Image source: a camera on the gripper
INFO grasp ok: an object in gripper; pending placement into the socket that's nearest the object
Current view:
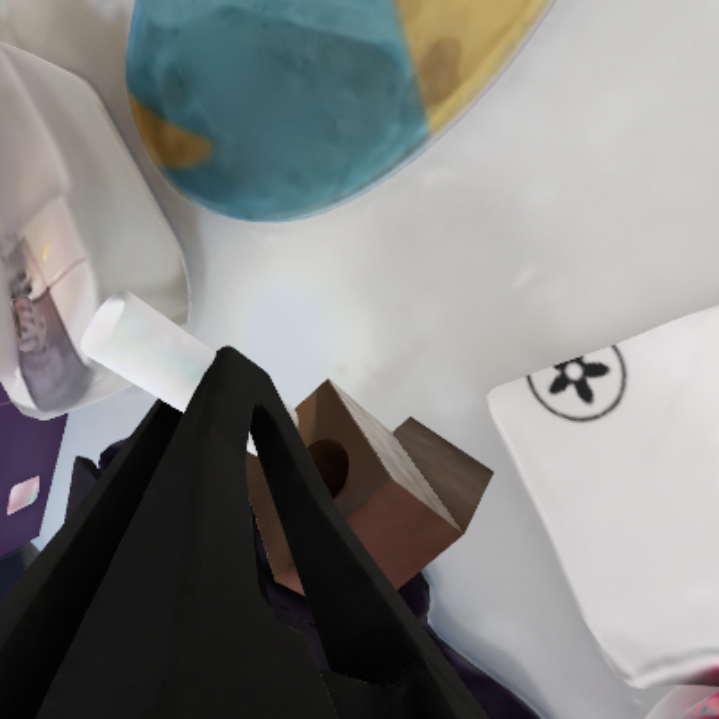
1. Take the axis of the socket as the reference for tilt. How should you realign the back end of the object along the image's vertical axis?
Tilt it up
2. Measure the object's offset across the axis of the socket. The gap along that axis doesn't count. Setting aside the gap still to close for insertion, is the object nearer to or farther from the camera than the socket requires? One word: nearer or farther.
nearer
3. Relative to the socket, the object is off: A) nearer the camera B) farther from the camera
A
